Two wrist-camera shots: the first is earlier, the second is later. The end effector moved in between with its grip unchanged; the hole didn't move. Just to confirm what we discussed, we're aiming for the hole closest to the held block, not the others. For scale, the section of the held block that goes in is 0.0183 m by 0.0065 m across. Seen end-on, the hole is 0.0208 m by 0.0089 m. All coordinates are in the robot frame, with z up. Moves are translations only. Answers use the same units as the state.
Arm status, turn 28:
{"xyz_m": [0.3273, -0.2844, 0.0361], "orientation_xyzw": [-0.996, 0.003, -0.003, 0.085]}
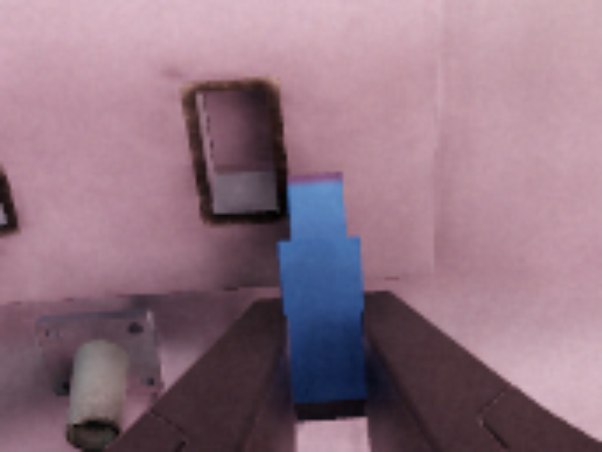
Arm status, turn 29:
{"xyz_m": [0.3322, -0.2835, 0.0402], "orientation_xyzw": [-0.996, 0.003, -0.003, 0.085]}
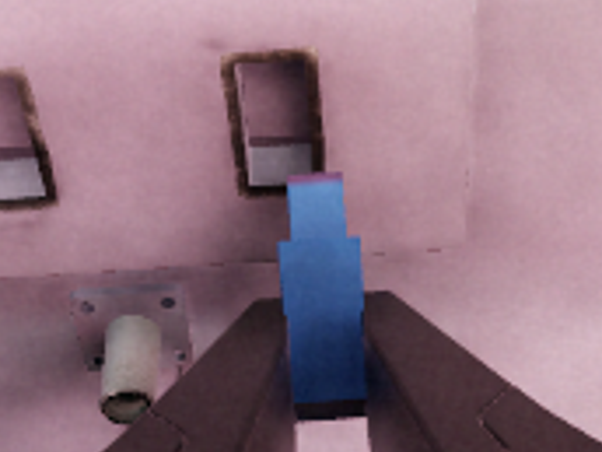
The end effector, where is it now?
[0.3322, -0.2835, 0.0402]

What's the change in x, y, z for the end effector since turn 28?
[0.0049, 0.0009, 0.0041]
